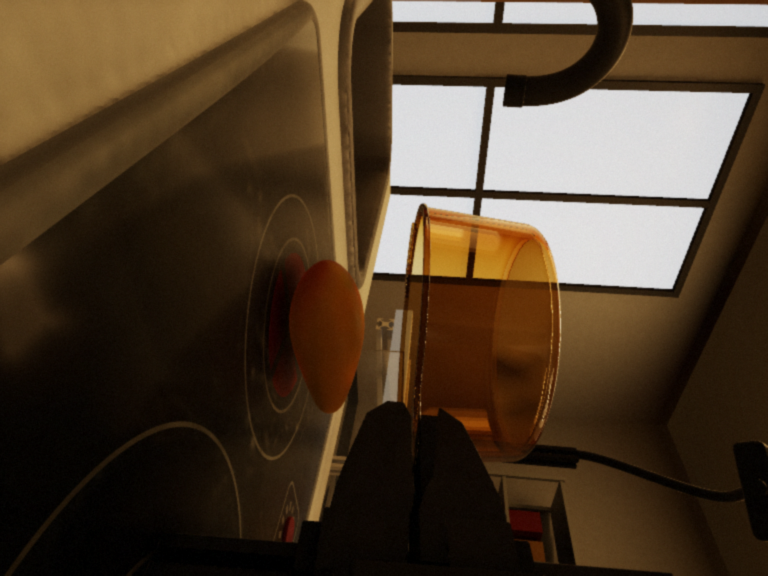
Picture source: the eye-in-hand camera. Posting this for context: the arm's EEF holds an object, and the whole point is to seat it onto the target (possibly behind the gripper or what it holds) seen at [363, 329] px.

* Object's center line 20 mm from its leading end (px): [467, 336]
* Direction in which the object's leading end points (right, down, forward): [-1.00, -0.09, -0.01]

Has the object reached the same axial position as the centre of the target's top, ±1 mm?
No
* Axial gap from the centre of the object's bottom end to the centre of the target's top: 15.9 mm
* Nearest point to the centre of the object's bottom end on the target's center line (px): [408, 333]
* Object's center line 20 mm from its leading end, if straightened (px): [468, 335]
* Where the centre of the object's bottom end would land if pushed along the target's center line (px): [361, 328]

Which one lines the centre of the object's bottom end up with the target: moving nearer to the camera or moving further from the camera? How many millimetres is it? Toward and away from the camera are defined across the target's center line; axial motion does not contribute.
Can't tell exactly from this view: somewhere between 3.0 mm further and 15.0 mm further. A closer look or another angle would help.

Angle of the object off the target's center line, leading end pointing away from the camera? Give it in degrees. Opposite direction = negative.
-6

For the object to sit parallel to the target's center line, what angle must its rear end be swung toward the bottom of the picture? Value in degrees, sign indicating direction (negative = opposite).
-1

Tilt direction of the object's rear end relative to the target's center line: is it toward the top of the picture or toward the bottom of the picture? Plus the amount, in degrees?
1° down
